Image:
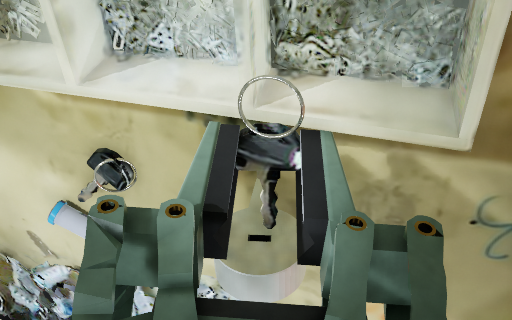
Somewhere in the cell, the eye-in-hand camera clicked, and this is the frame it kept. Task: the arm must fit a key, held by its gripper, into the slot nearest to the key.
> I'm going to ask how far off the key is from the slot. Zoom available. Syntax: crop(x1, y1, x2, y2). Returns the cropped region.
crop(210, 160, 310, 260)
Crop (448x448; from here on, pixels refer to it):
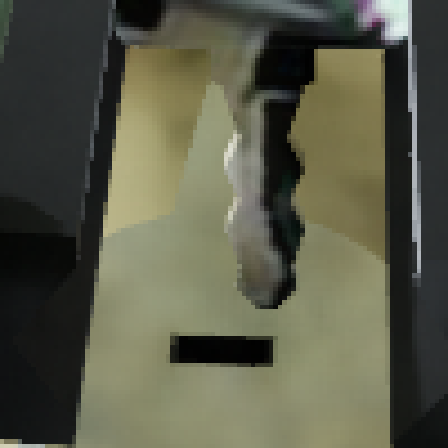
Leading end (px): (267, 302)
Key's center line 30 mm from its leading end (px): (262, 74)
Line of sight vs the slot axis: 44°
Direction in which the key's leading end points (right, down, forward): [0.03, 0.78, 0.62]
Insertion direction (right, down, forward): [0.02, 0.80, 0.60]
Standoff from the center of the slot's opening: 4 mm
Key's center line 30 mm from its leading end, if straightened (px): (265, 68)
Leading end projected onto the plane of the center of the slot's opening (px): (267, 332)
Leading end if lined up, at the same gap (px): (221, 320)
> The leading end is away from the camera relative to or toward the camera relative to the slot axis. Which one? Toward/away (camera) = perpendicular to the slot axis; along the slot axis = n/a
Away
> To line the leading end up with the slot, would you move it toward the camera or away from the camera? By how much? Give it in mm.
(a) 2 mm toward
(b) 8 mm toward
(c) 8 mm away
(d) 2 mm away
a
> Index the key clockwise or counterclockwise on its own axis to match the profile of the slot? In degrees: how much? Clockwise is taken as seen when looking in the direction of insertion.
Clockwise, 1°
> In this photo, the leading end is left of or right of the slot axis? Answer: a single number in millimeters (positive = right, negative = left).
5
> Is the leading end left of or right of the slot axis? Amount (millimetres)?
Right, 5 mm
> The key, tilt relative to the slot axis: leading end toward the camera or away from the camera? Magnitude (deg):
Away, 2°
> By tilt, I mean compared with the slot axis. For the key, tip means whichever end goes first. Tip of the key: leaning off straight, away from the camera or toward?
Away
